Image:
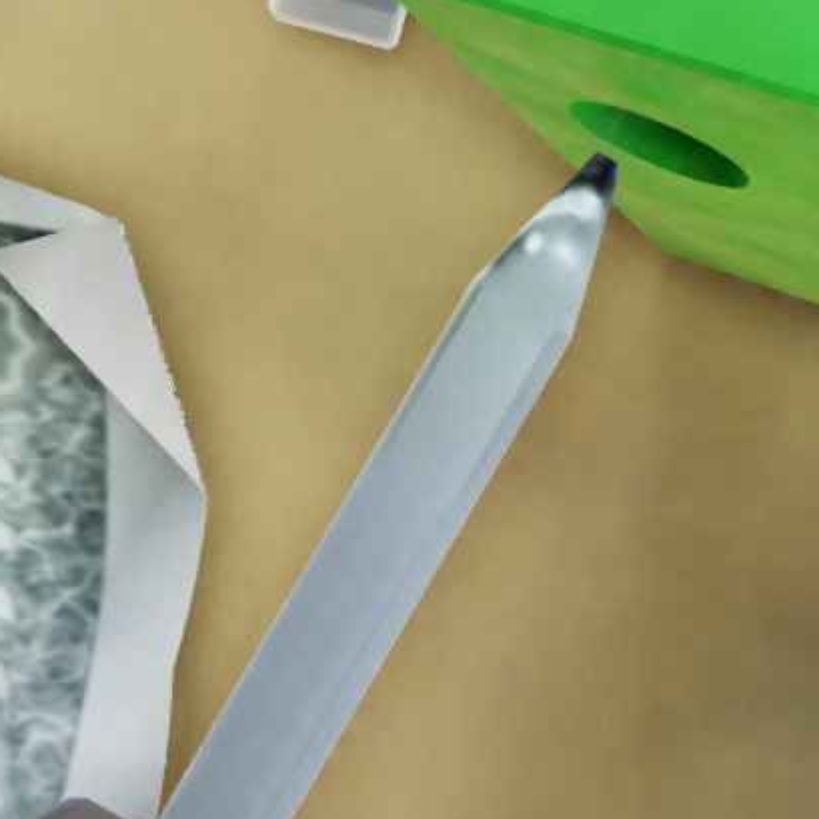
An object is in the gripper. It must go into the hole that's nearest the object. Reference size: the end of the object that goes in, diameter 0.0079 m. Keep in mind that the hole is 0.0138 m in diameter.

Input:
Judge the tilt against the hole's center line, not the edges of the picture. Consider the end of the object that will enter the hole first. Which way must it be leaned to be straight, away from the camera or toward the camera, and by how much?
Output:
Away from the camera, 5°
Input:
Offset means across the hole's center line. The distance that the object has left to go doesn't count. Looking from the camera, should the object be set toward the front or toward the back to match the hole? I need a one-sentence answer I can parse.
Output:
It should be set toward the back.
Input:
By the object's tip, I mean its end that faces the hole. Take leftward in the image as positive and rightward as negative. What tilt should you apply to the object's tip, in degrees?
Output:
7°
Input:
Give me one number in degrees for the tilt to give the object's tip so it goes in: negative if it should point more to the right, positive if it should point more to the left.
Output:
+7°
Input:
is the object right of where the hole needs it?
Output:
no
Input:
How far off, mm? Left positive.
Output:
2.8 mm
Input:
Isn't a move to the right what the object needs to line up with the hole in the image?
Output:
Yes
